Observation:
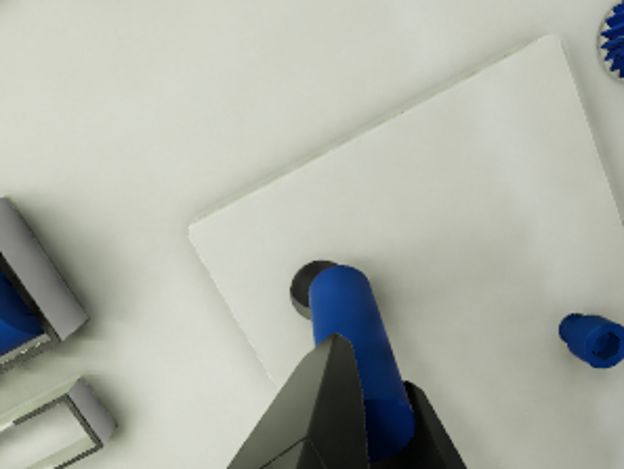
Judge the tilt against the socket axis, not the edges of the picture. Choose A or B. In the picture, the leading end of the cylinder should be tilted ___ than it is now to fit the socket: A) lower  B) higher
A
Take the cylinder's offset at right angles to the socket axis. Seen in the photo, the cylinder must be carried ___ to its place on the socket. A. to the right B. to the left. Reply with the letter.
B
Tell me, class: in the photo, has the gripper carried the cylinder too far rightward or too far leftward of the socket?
It has carried it too far rightward.
